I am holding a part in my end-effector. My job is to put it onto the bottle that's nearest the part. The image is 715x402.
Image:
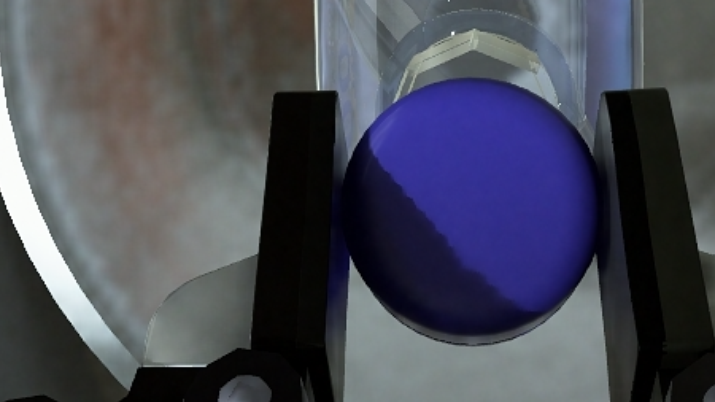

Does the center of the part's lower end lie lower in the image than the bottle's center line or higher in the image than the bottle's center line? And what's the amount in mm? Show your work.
Leading end at (471, 227), bottle at (474, 132)
Gap along the axis ≈ 11.0 mm
Pushed straight on, it lands at (472, 207)
Its miss has a component of 75.4 px toward the bottom of the picture
Scale that way ≈ 6.92 px/mm
Offset = 75.4 / 6.92 = 10.9 mm
=> lower, 10.9 mm
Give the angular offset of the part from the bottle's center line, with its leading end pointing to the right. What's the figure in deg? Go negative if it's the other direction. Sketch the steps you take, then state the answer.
Leading end at (471, 227)
20 mm back along its center line: (471, 202)
If it were straight, that would be at (469, 269)
The difference has a component of 1.2 px to the right
At about 8.59 px/mm, that's 1.2 / 8.59 = 0.1 mm
Its rear end leans asin(0.1 / 20) = 0° that way
=> 0
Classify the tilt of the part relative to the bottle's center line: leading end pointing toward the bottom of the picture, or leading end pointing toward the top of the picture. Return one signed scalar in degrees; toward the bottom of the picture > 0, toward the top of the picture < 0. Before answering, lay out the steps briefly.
Leading end at (471, 227)
20 mm back along its center line: (471, 202)
If it were straight, that would be at (469, 269)
The difference has a component of 63.6 px toward the top of the picture
At about 8.3 px/mm, that's 63.6 / 8.3 = 7.7 mm
Its rear end leans asin(7.7 / 20) = 23° that way, so its leading end points toward the bottom of the picture
=> 23
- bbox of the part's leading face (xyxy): [354, 112, 590, 345]
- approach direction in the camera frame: [0.07, -0.21, 0.98]
